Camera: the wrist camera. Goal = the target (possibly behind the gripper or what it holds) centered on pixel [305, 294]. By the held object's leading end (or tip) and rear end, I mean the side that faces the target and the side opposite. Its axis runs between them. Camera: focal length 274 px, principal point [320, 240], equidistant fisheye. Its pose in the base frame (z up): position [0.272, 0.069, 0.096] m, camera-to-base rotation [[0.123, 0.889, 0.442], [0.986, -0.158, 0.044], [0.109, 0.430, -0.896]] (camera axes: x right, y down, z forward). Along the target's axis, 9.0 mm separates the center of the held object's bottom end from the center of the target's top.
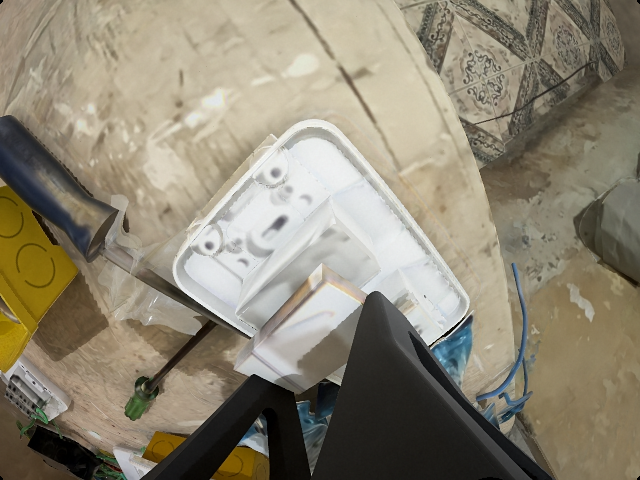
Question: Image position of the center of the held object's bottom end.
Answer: [309, 336]
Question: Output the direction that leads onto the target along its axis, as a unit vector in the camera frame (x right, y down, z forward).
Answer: [-0.11, -0.43, 0.90]
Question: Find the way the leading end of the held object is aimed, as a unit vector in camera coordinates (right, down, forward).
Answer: [-0.01, -0.44, 0.90]
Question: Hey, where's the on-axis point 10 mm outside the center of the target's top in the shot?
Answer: [307, 315]
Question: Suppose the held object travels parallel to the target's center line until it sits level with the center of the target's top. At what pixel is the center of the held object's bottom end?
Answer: [307, 317]
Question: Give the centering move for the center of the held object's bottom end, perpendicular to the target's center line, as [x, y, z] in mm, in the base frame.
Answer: [-9.7, 0.7, 0.0]
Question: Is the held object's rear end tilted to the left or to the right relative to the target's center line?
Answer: Left
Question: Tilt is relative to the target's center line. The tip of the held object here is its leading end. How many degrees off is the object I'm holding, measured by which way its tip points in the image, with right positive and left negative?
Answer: 6°
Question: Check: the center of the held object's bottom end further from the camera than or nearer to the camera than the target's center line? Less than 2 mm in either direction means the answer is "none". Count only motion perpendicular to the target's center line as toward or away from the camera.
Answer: Further
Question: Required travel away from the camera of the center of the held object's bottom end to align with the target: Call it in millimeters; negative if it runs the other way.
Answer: -10
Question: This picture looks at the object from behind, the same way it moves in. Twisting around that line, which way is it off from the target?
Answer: Counterclockwise.
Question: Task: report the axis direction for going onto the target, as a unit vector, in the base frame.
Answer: [0.00, 0.00, -1.00]
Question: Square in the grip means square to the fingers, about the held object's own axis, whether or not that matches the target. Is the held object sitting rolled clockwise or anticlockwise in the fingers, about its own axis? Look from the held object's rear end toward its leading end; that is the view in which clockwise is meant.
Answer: Anticlockwise
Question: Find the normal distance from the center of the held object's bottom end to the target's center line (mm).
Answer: 10
